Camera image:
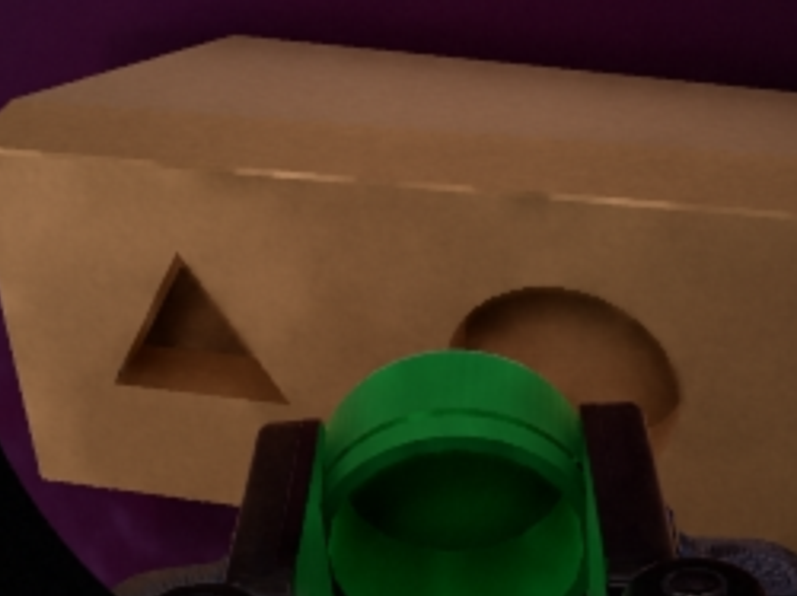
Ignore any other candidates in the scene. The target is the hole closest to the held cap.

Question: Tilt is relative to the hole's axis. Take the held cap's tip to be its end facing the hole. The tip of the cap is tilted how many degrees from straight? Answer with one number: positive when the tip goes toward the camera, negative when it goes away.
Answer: -5°
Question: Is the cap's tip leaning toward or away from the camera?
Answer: It's leaning away from the camera.
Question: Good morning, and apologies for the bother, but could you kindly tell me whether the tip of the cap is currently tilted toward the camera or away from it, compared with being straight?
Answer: Away
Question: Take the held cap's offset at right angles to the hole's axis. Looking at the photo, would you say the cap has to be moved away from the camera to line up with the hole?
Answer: Yes
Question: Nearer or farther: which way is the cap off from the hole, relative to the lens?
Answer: Nearer
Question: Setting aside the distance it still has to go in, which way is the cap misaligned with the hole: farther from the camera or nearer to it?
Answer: Nearer
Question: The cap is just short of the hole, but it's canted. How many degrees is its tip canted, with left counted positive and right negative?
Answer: +16°
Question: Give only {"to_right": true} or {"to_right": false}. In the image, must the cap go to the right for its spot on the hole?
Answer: {"to_right": true}
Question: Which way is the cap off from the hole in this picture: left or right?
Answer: left
